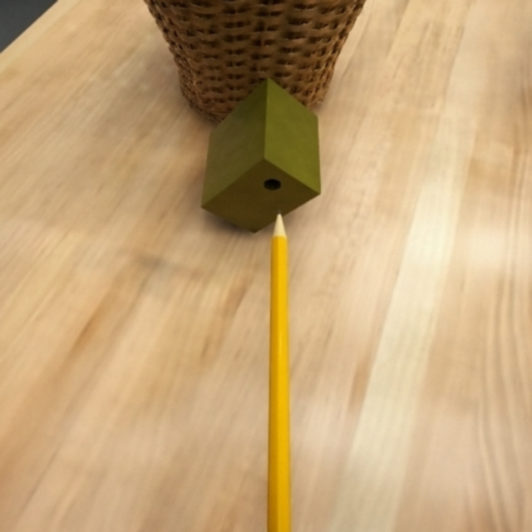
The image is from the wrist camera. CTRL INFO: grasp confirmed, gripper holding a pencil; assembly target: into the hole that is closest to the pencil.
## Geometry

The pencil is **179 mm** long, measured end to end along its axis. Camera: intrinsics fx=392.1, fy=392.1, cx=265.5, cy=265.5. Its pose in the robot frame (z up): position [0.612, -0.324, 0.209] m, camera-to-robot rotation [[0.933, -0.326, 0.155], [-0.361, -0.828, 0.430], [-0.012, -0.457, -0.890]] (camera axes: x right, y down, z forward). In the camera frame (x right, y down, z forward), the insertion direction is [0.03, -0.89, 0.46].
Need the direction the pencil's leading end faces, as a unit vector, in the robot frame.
[0.38, 0.92, -0.11]
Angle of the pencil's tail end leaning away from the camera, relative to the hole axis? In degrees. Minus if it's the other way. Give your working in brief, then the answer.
If it were straight, the pencil would be seen about 55° from end-on
It's seen about 49° from end-on
Its tail end leans 55 - 49 = 6° closer to the camera, so its leading end points farther from the camera
Answer: -6
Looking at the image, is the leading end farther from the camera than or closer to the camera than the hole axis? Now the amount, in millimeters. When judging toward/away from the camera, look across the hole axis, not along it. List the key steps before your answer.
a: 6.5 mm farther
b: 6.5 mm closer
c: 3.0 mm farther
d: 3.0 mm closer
Leading end at [279, 210], hole at [272, 184]
Gap along the axis ≈ 20.6 mm
Pushed straight in, it lands at [279, 176]
Its miss has a component of 8.3 px closer to the camera
Scale that way ≈ 1.28 px/mm
Offset = 8.3 / 1.28 = 6.5 mm
Answer: b
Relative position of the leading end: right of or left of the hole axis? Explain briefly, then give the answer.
Leading end at [279, 210], hole at [272, 184]
Gap along the axis ≈ 20.6 mm
Pushed straight in, it lands at [279, 176]
Its miss has a component of 7.4 px right
Scale that way ≈ 1.96 px/mm
Offset = 7.4 / 1.96 = 3.8 mm
Answer: Right
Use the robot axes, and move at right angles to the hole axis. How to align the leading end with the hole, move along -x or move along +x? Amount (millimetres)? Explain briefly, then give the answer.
Move right ≈ -3.8 mm, along [0.92, -0.39, 0.00]
Move farther from the camera ≈ 6.5 mm, along [0.00, 0.00, -1.00]
x: -3.8 × 0.92 + 6.5 × 0.0 = -3.5 mm
Answer: -x, 3.5 mm
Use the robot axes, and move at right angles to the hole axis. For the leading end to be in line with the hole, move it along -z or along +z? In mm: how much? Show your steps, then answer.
Move right ≈ -3.8 mm, along [0.92, -0.39, 0.00]
Move farther from the camera ≈ 6.5 mm, along [0.00, 0.00, -1.00]
z: -3.8 × 0.0 + 6.5 × -1.0 = -6.5 mm
Answer: -z, 6.5 mm
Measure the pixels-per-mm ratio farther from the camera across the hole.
1.2
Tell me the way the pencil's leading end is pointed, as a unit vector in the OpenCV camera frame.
[0.02, -0.83, 0.55]
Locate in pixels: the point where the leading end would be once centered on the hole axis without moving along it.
[271, 217]
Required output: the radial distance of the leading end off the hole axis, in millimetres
7.5 mm
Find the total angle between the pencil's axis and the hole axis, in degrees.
6 deg
